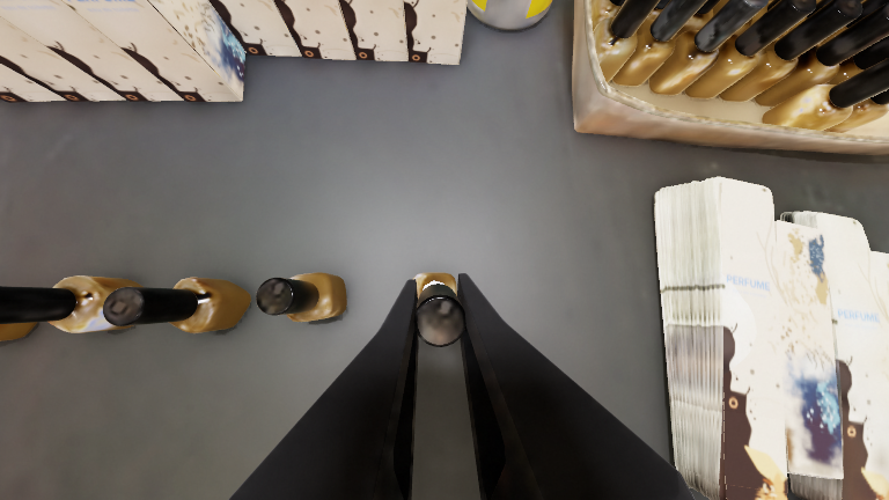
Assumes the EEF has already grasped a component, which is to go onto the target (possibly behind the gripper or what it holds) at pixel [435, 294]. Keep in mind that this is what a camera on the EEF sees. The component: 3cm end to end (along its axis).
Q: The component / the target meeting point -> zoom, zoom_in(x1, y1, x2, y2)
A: zoom_in(370, 260, 490, 380)
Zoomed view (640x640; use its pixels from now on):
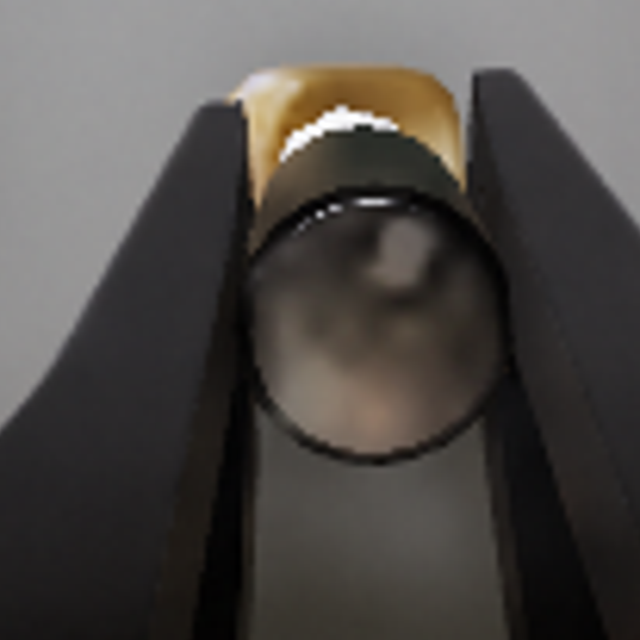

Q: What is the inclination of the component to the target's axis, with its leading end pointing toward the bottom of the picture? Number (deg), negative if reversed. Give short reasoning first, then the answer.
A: Leading end at (362, 229)
20 mm back along its center line: (370, 290)
If it were straight, that would be at (371, 234)
The difference has a component of 56.1 px toward the bottom of the picture
At about 16.67 px/mm, that's 56.1 / 16.67 = 3.4 mm
Its rear end leans asin(3.4 / 20) = 10° that way, so its leading end points toward the top of the picture
Final answer: -10

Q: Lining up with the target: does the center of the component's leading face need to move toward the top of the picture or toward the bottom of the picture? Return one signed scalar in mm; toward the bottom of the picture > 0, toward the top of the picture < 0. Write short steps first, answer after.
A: Leading end at (362, 229), target at (347, 182)
Gap along the axis ≈ 11.2 mm
Pushed straight on, it lands at (358, 227)
Its miss has a component of 44.7 px toward the bottom of the picture
Scale that way ≈ 12.55 px/mm
Offset = 44.7 / 12.55 = 3.6 mm
Final answer: -3.6
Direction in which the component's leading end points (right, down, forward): [-0.05, -0.01, 1.00]
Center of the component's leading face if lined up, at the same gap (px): (350, 180)
